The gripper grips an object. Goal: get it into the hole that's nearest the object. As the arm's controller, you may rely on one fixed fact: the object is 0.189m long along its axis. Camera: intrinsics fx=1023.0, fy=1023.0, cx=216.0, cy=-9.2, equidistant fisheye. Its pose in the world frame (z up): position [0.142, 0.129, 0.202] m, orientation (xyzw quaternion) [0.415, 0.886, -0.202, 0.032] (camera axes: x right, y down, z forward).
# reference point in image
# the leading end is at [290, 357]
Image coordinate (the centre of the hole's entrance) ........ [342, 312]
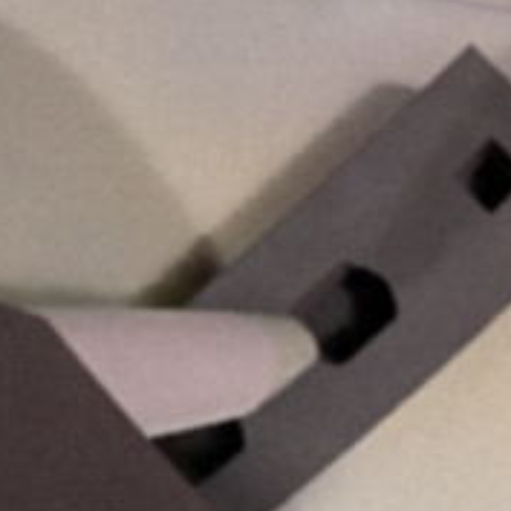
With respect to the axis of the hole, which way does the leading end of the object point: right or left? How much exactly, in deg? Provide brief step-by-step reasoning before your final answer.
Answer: Leading end at [290, 357]
50 mm back along its center line: [127, 376]
If it were straight, that would be at [211, 363]
The difference has a component of 85.7 px left
At about 9.59 px/mm, that's 85.7 / 9.59 = 8.9 mm
Its rear end leans asin(8.9 / 50) = 10° that way, so its leading end points right
So: 10 deg right

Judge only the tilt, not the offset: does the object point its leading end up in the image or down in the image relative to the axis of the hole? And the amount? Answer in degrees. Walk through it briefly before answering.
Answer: Leading end at [290, 357]
50 mm back along its center line: [127, 376]
If it were straight, that would be at [211, 363]
The difference has a component of 14.1 px down in the image
At about 9.73 px/mm, that's 14.1 / 9.73 = 1.4 mm
Its rear end leans asin(1.4 / 50) = 2° that way, so its leading end points up in the image
So: 2 deg up

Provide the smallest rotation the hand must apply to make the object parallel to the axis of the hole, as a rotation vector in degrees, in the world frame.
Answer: [-7, -8, 0]

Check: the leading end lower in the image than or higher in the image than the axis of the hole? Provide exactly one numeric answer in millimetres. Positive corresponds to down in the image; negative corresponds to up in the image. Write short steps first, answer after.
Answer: Leading end at [290, 357], hole at [342, 312]
Gap along the axis ≈ 12.5 mm
Pushed straight in, it lands at [302, 356]
Its miss has a component of 43.0 px down in the image
Scale that way ≈ 6.22 px/mm
Offset = 43.0 / 6.22 = 6.9 mm
So: +6.9
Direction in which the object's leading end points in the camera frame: [0.40, 0.29, 0.87]
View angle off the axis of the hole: 6 deg
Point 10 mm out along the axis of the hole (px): [335, 310]
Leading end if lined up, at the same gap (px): [333, 310]
